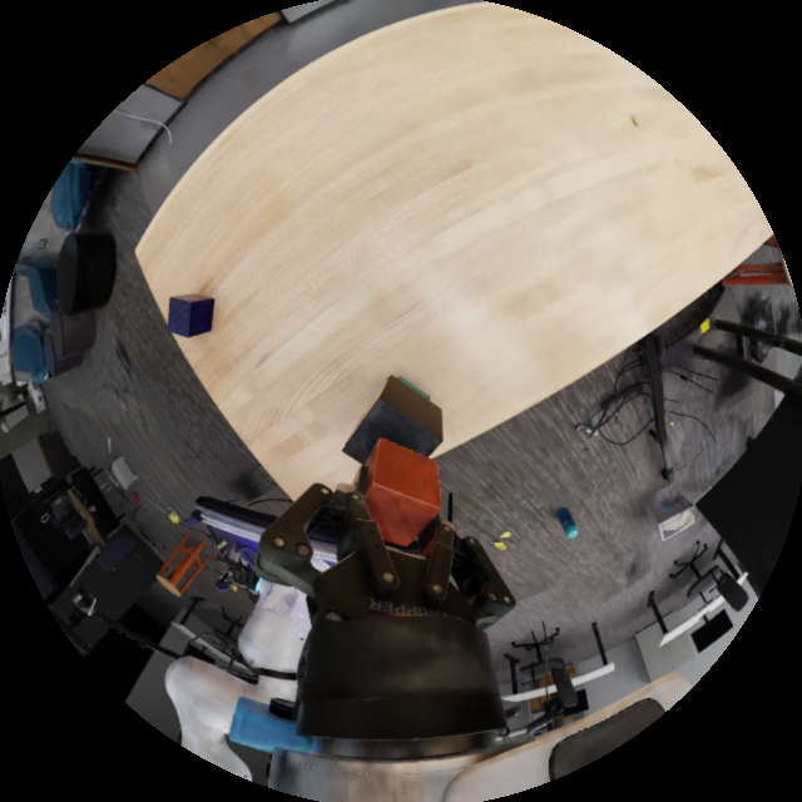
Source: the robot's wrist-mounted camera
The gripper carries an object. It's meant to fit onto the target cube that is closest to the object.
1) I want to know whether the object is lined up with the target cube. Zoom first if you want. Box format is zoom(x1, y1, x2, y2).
zoom(270, 340, 510, 580)
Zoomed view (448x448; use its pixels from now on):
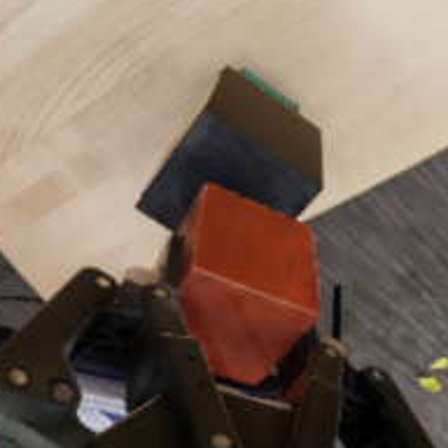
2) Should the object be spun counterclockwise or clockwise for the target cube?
Clockwise
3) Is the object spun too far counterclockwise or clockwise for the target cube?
Counterclockwise
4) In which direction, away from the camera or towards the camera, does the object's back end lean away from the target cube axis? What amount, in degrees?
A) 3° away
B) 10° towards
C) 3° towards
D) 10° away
A
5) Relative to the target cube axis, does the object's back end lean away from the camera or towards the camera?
Away
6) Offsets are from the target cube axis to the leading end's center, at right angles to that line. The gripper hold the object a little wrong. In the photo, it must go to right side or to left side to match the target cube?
Left side
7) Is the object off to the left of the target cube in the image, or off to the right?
It's off to the right.
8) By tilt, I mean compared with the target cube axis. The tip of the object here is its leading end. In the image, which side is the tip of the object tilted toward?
Left
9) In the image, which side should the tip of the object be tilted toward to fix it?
Right
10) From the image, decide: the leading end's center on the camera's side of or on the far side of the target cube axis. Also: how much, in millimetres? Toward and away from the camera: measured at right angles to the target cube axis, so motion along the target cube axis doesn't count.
5.4 mm to the far side
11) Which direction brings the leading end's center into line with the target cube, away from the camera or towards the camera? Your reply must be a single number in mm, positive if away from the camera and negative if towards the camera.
-5.4
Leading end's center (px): (234, 244)
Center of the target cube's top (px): (225, 199)
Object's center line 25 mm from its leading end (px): (231, 284)
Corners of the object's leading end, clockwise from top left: (205, 179), (313, 225), (258, 298), (160, 261)
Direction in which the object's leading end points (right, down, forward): [0.03, -0.43, 0.90]
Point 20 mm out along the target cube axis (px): (218, 222)
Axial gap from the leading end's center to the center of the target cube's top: 25.5 mm
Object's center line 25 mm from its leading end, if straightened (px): (226, 281)
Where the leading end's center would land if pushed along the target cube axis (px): (241, 213)
